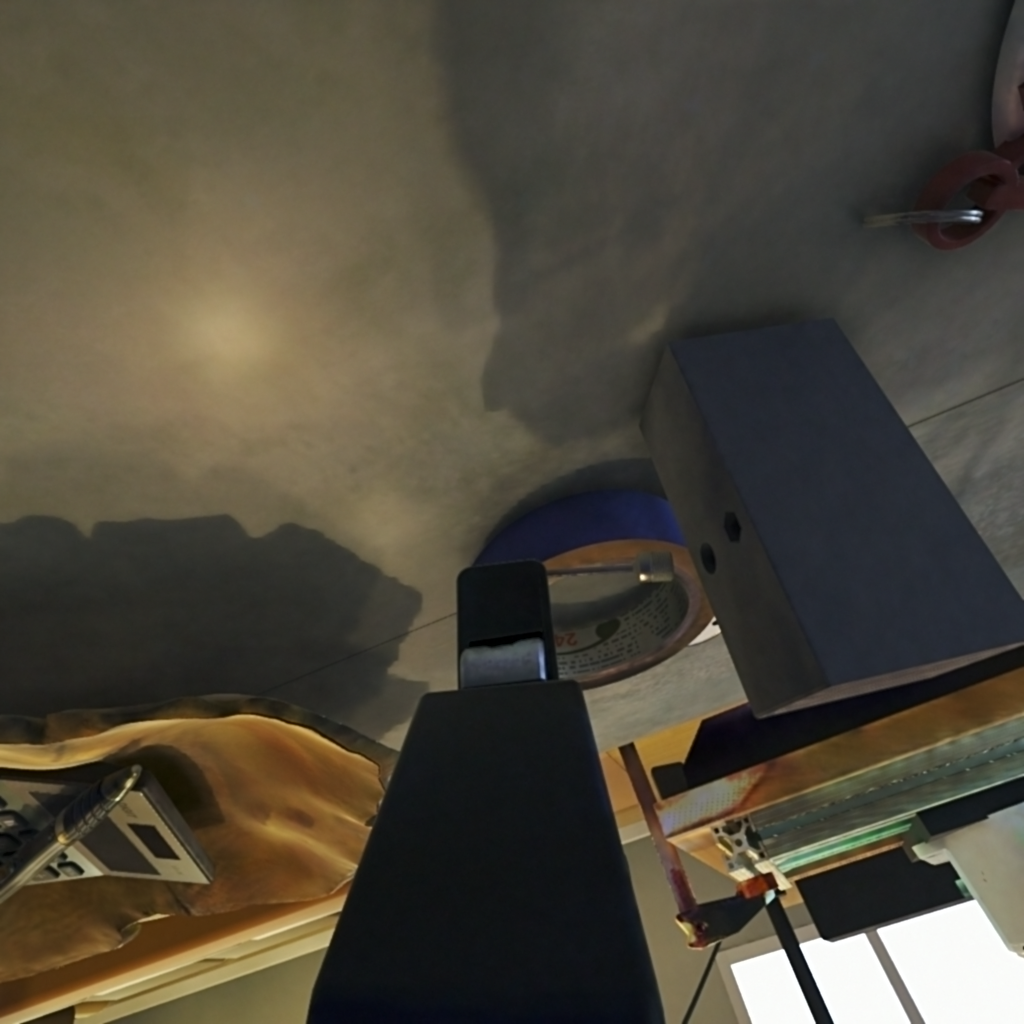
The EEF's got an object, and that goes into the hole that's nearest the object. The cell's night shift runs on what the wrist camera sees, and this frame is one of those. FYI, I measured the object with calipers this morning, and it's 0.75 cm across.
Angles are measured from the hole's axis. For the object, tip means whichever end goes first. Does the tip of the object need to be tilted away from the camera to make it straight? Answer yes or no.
yes

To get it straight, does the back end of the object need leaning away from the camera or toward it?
Toward the camera

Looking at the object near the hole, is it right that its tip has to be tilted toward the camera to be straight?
No

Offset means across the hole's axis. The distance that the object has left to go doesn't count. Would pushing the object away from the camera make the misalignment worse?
No

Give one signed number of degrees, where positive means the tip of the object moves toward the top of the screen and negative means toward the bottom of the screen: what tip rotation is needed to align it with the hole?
7

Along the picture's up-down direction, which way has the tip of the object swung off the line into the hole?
Downward

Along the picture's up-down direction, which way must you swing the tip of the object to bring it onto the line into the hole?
Upward
